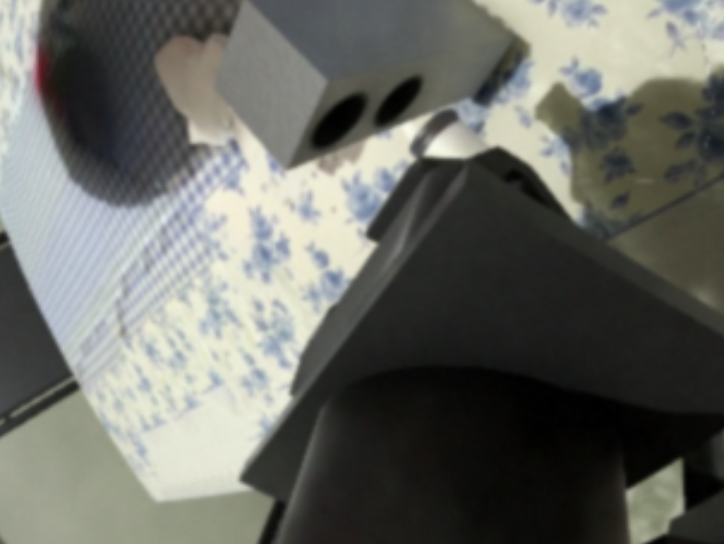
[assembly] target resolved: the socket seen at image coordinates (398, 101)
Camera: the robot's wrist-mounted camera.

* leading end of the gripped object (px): (430, 130)
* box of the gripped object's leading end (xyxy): [408, 107, 452, 154]
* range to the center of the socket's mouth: 20.5 cm
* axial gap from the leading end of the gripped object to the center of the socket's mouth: 20.0 mm
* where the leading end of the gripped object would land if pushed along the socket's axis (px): (390, 92)
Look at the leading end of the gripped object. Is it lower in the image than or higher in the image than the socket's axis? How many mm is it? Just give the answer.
higher, 0.2 mm
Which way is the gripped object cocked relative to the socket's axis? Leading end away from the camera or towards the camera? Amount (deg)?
away, 1 degree
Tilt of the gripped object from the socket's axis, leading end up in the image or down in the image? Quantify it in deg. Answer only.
0 degrees
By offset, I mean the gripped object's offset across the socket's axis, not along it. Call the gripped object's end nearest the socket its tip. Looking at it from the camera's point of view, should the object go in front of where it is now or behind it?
behind
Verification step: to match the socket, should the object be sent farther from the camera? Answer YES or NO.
YES
